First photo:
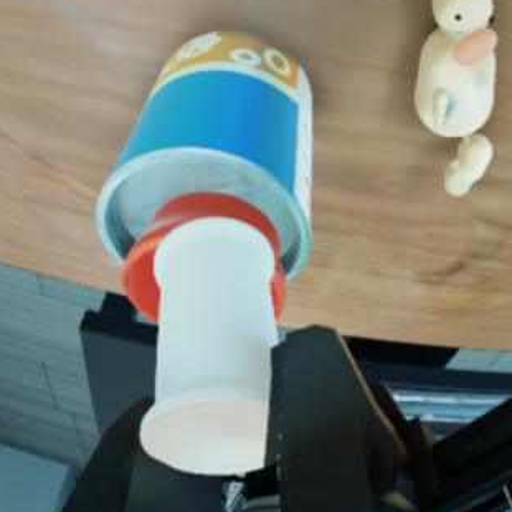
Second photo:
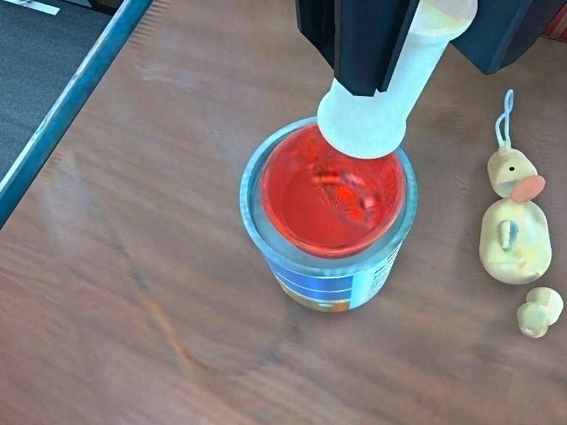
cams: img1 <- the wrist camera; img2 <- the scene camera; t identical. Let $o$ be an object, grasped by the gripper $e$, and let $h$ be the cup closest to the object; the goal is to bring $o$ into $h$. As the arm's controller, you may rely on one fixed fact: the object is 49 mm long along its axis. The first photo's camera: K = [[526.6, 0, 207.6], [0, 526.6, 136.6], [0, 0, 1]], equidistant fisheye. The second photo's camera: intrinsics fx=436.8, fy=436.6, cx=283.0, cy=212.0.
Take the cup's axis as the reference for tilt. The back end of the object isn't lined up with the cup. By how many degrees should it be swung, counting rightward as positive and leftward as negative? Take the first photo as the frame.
-10°

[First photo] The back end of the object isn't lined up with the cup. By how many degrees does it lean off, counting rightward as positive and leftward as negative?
+10°

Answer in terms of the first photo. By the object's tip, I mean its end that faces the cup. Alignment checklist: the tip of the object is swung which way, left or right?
left

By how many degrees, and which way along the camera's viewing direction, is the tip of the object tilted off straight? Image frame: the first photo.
9° away from the camera

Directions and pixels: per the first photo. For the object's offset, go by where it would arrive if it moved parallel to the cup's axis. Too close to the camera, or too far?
Too close.

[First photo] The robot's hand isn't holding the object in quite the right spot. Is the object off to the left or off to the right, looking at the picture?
It's off to the right.
